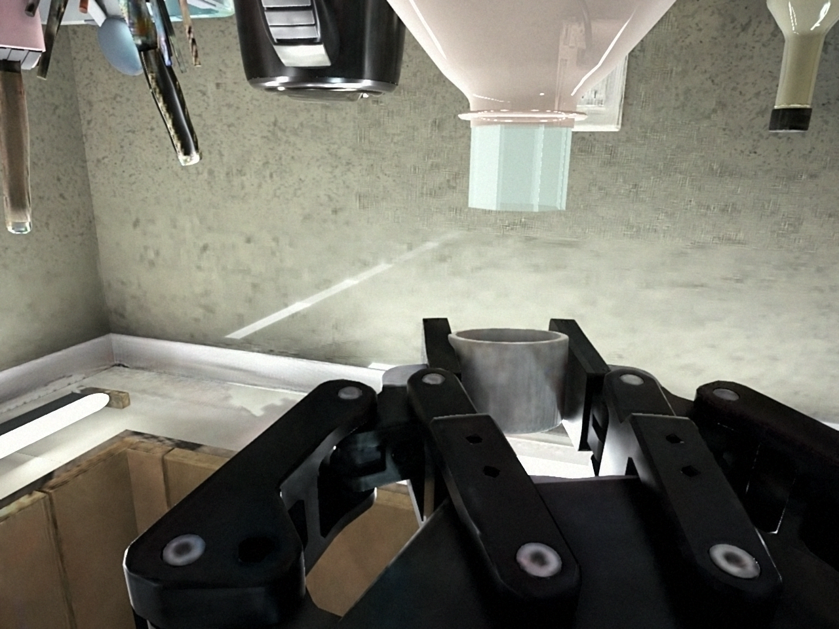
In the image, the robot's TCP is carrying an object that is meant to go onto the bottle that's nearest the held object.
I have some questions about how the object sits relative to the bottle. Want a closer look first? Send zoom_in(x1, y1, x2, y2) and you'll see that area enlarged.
zoom_in(370, 120, 700, 450)
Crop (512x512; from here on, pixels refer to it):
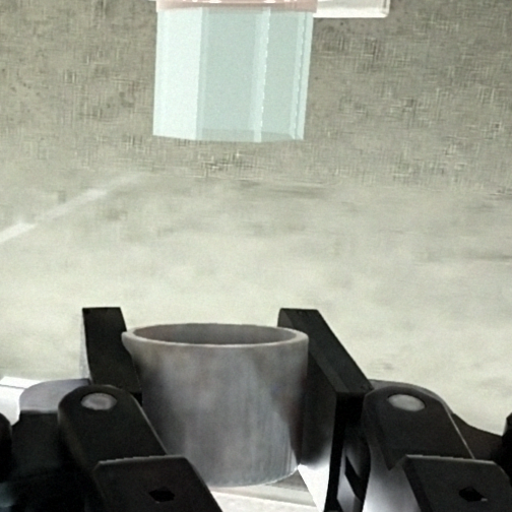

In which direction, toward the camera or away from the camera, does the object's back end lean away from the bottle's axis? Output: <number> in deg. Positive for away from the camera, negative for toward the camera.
-10

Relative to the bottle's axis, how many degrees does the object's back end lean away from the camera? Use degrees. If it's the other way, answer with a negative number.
-10

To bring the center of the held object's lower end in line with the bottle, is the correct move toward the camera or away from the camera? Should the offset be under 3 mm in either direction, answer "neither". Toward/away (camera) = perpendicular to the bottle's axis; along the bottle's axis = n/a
Away

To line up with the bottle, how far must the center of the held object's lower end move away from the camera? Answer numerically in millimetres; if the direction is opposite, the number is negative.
+10

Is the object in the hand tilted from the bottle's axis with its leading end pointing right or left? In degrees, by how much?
2° left

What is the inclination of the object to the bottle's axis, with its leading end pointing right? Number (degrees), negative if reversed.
-2

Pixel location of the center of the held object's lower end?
(213, 331)

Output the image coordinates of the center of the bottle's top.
(226, 134)

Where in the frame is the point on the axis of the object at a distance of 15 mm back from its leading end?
(211, 416)

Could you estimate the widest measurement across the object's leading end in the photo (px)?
187

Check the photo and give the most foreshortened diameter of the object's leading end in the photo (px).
25

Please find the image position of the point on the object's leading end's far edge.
(215, 320)

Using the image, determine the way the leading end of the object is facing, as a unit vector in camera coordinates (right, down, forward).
[0.01, -0.99, -0.11]

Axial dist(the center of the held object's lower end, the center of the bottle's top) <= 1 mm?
No

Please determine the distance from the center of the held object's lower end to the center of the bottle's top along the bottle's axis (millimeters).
33

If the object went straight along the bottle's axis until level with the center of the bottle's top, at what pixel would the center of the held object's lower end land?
(225, 139)

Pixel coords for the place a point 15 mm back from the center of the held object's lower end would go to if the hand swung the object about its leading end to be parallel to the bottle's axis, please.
(208, 411)
